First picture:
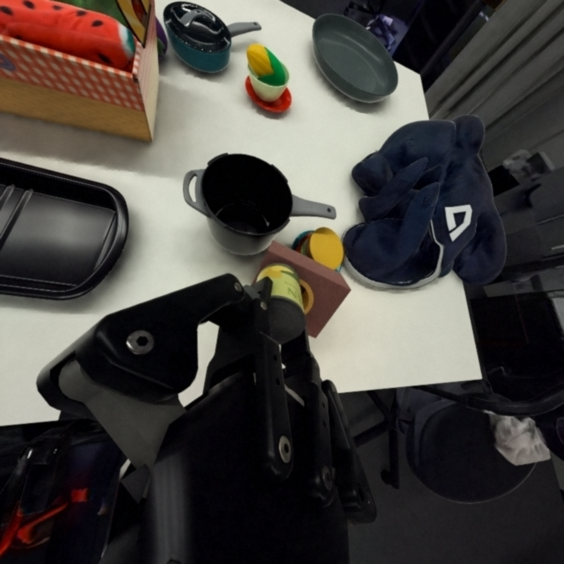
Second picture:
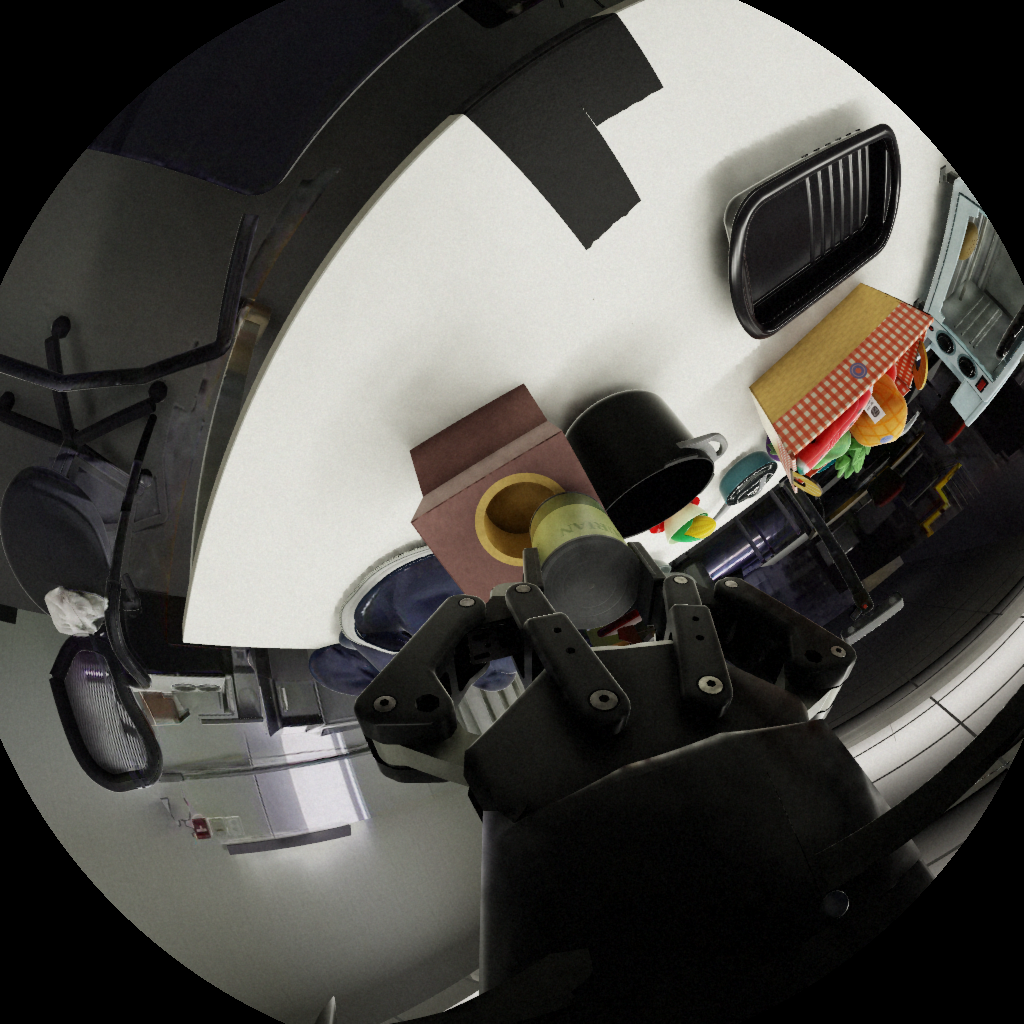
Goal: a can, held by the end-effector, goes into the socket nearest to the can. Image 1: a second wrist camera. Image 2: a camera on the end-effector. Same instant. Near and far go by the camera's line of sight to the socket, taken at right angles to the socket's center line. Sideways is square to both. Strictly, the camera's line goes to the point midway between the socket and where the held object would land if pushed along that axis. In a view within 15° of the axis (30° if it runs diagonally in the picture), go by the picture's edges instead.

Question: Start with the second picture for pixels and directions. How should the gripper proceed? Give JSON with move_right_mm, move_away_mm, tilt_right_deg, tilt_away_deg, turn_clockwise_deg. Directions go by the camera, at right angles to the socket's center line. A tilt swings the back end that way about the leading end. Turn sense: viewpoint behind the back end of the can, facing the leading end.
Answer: {"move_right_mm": -20.6, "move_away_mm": -12.3, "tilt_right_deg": 3, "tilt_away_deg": 1, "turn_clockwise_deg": 0}

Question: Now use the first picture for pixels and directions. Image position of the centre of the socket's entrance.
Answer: (288, 299)

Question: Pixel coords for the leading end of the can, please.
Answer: (278, 283)

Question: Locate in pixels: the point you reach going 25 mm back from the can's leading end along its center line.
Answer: (277, 296)

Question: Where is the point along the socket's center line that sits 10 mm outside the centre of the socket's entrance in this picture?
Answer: (287, 304)

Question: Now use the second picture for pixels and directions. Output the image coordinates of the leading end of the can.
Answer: (569, 529)

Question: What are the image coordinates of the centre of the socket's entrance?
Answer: (525, 521)

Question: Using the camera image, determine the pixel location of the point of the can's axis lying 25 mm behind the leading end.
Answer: (576, 548)

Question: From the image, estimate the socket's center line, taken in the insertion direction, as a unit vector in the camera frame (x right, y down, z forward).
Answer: [-0.07, -0.33, 0.94]

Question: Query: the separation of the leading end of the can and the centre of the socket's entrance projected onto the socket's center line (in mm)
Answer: 4.9

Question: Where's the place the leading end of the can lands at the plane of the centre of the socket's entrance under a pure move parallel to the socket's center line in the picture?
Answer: (567, 526)

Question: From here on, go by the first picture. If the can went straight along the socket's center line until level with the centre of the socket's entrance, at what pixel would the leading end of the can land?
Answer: (278, 281)
